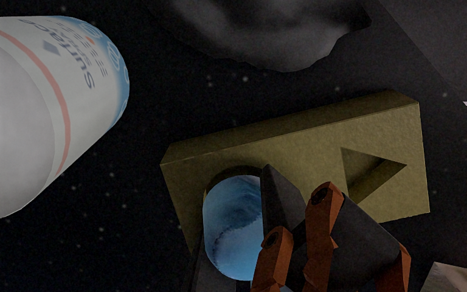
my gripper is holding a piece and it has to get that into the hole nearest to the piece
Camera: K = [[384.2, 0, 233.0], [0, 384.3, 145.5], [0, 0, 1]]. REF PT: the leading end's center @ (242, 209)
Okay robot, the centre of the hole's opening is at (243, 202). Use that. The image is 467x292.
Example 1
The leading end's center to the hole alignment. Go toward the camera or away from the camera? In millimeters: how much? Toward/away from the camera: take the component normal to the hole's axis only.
away, 0.1 mm
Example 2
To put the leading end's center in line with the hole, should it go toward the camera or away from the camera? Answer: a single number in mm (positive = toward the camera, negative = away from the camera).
-0.1
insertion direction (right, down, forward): [0.01, -0.33, 0.94]
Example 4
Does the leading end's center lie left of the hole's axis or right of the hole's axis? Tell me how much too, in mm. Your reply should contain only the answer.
left, 0.6 mm
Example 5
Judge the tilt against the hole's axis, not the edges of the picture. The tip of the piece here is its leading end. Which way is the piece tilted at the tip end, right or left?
Left
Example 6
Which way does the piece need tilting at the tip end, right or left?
Right
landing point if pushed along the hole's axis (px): (241, 201)
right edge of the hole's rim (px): (283, 201)
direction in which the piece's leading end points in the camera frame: [-0.10, -0.44, 0.89]
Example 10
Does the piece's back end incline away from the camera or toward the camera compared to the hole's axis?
away
